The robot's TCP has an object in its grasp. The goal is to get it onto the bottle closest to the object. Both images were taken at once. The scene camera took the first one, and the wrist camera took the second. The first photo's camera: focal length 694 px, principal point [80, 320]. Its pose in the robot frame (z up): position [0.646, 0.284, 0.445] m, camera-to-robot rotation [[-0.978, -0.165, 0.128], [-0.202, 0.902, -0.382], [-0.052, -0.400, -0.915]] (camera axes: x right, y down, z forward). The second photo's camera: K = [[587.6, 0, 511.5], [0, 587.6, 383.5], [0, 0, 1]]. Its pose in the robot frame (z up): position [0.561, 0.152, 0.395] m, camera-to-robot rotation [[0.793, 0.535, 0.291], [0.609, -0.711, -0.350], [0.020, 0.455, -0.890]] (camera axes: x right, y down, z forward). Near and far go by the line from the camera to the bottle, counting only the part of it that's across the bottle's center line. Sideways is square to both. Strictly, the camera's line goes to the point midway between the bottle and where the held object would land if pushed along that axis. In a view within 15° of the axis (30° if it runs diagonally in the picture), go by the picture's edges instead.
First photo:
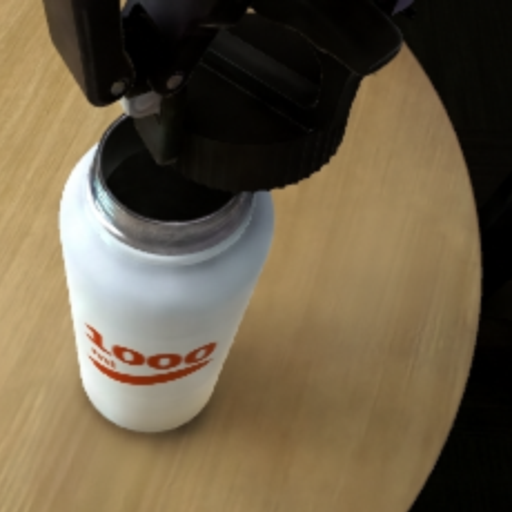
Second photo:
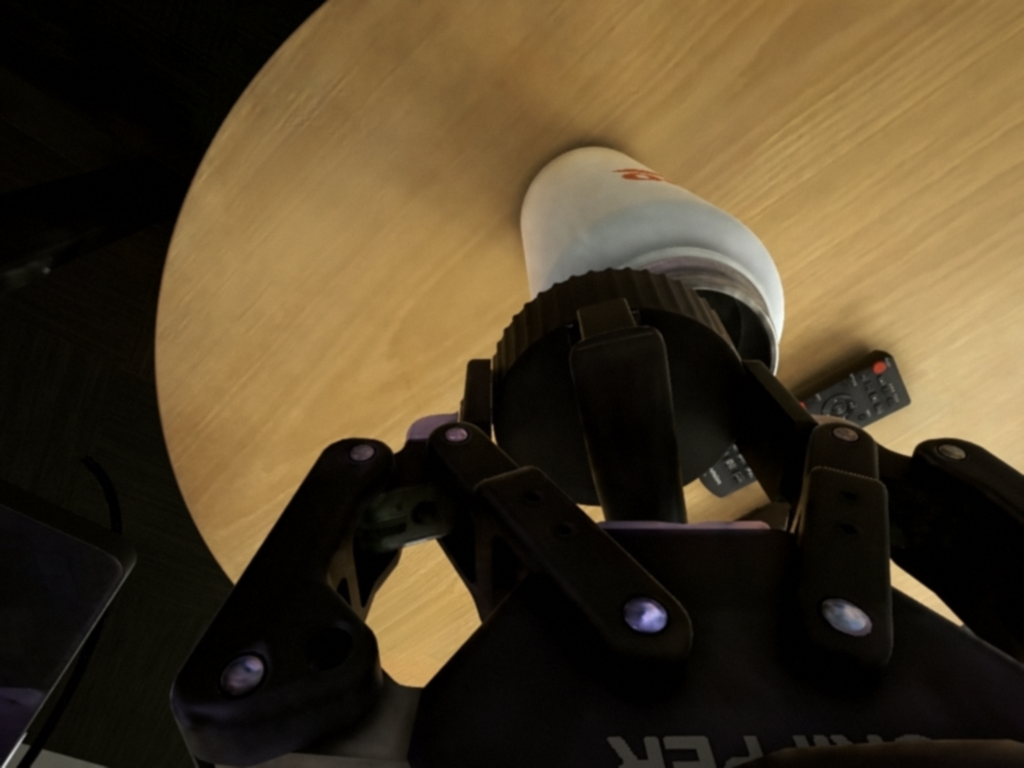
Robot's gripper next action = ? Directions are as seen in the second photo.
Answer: Swing the object's tail end 5° right and 8° closer to the camera, pivoting on its leading end. Move the object 21 mm right and 17 mm farther from the camera. Then guide it straight on.
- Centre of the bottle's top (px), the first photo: [172, 160]
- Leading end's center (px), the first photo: [245, 122]
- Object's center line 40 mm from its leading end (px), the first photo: [255, 24]
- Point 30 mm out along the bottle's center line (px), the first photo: [178, 105]
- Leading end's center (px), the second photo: [607, 374]
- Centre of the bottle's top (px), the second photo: [686, 371]
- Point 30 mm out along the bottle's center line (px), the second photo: [718, 419]
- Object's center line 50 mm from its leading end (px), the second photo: [640, 503]
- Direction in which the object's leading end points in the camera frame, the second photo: [-0.02, -0.59, 0.80]
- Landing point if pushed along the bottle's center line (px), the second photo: [602, 359]
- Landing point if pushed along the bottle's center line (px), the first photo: [240, 140]
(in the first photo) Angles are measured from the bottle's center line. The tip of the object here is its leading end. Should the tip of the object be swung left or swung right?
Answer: It should be swung left.
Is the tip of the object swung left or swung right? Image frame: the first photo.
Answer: It's swung right.
